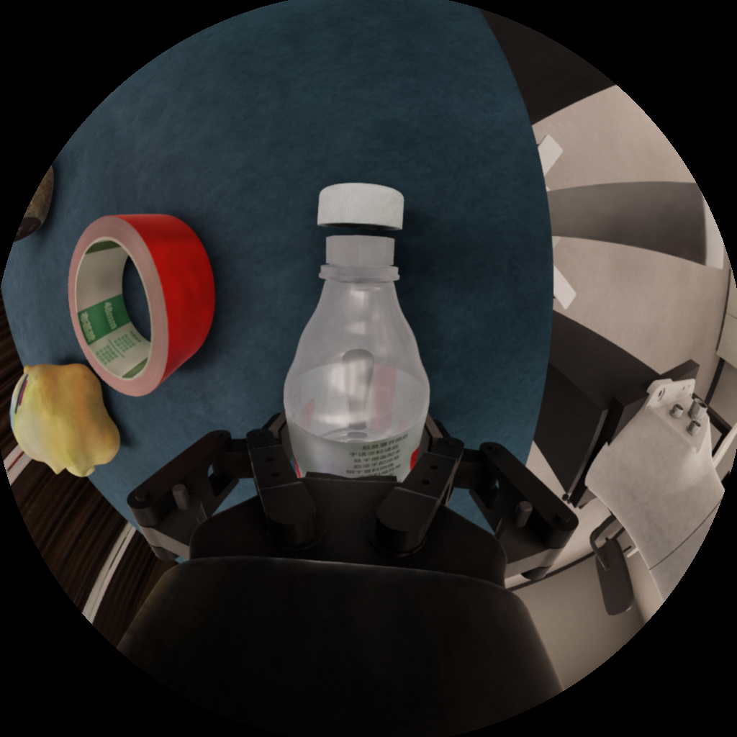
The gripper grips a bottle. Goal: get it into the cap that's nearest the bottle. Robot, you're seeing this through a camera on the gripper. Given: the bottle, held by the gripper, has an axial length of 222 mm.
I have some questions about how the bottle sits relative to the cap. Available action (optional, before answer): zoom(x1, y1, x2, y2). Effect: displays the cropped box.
zoom(240, 150, 510, 420)
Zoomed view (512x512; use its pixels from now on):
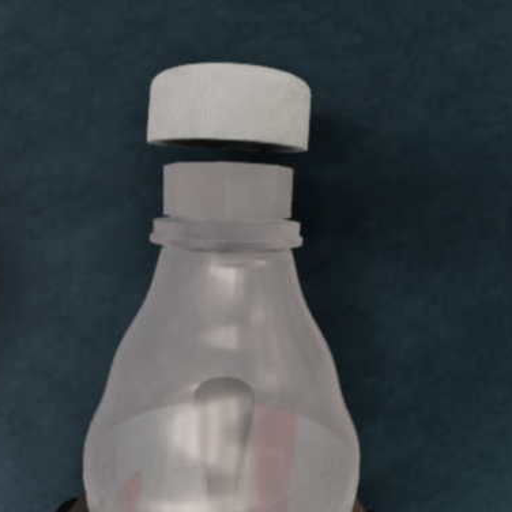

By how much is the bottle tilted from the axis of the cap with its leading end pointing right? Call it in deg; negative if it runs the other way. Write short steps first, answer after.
Leading end at [228, 165]
50 mm back along its center line: [221, 387]
If it were straight, that would be at [216, 385]
The difference has a component of 5.3 px right
At about 4.29 px/mm, that's 5.3 / 4.29 = 1.2 mm
Its back end leans asin(1.2 / 50) = 1° that way, so its leading end points left
Final answer: -1

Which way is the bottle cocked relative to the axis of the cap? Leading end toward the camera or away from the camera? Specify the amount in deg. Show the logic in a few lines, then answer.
If it were straight, the bottle would be seen about 89° from end-on
It's seen about 87° from end-on
Its back end leans 89 - 87 = 2° toward the camera, so its leading end points away from the camera
Final answer: 2° away

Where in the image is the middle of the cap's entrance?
[227, 144]

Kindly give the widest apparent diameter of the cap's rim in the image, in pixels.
140

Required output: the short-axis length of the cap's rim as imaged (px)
9

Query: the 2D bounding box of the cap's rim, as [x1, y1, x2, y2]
[156, 138, 297, 150]

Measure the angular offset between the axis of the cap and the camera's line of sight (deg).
86

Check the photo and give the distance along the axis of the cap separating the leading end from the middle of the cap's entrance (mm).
4.2

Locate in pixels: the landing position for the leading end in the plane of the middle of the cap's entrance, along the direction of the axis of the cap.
[229, 145]

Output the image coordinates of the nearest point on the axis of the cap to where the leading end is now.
[225, 164]
